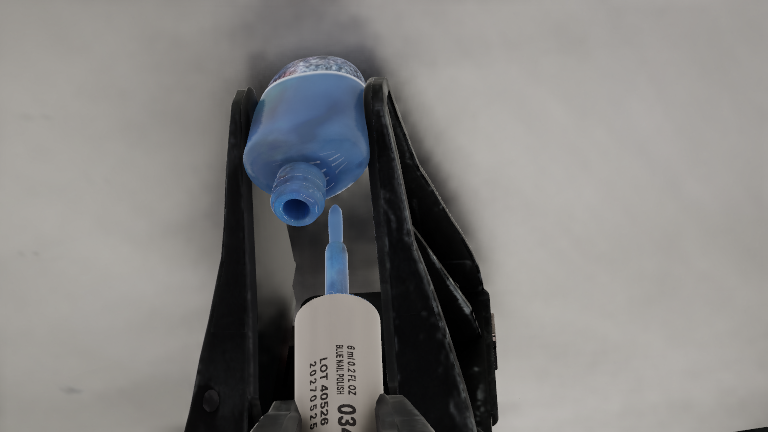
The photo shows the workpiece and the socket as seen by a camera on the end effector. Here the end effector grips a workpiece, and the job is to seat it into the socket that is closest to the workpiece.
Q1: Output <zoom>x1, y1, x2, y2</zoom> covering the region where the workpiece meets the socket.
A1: <zoom>250, 150, 430, 330</zoom>
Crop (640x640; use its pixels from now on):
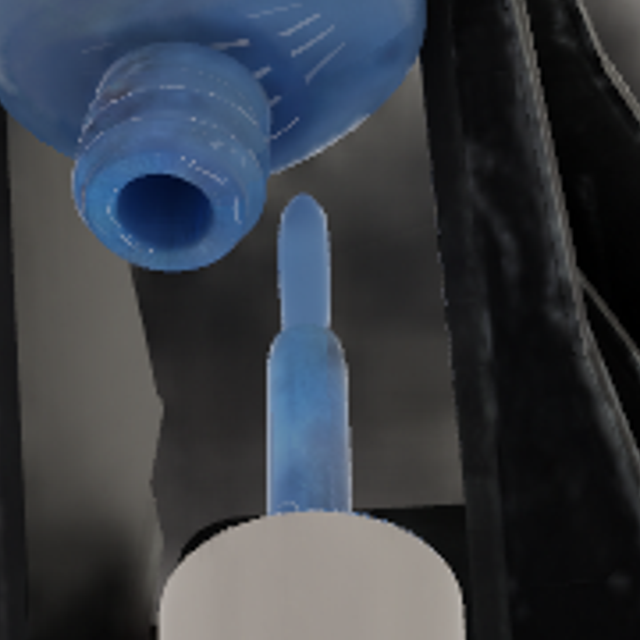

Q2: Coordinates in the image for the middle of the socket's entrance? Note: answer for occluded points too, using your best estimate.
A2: (164, 212)

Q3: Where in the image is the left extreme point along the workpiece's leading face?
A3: (281, 200)

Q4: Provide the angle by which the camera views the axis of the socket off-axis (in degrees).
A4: 41.8 degrees

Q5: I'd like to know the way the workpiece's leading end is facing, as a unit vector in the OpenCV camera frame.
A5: [-0.06, -0.67, 0.74]

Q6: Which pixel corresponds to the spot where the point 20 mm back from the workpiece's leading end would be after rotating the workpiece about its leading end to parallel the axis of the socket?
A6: (276, 424)

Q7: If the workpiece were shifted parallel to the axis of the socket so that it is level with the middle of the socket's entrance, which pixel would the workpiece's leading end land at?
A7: (305, 182)

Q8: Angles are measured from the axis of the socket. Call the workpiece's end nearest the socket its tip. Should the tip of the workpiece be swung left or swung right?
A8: It should be swung right.

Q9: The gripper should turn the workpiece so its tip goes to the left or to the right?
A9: So the tip goes to the right.

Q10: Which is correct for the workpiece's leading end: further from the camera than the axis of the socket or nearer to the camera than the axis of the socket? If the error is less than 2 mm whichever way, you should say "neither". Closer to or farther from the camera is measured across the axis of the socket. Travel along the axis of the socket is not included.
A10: Nearer

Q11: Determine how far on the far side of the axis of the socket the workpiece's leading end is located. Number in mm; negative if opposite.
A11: -4.3
